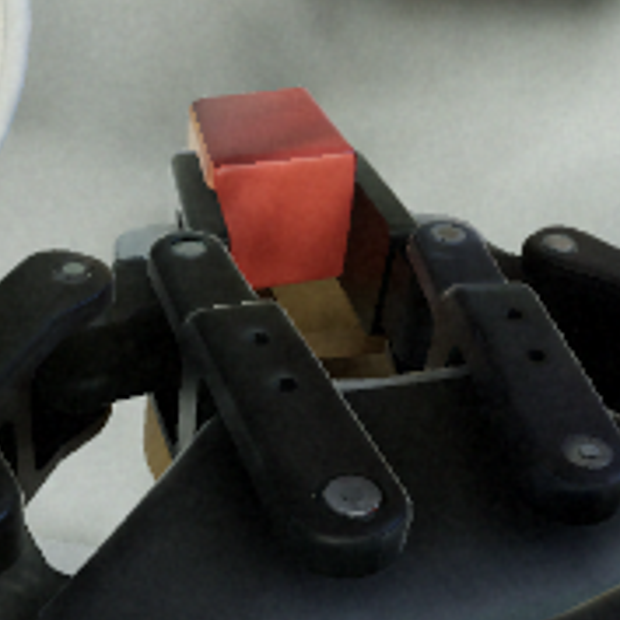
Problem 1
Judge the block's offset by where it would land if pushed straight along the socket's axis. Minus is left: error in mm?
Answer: -20.5 mm
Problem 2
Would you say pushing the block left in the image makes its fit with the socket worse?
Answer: Yes
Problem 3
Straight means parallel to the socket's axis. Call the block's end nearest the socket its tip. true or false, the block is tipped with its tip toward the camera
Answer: false
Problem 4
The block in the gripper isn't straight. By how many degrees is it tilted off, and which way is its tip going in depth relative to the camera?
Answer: 8°, tip away from the camera
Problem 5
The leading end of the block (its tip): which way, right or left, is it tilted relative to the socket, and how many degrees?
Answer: Right, 3°
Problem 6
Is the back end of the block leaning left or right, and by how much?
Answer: Left, 3°
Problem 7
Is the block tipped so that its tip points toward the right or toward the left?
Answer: Its tip points toward the right.
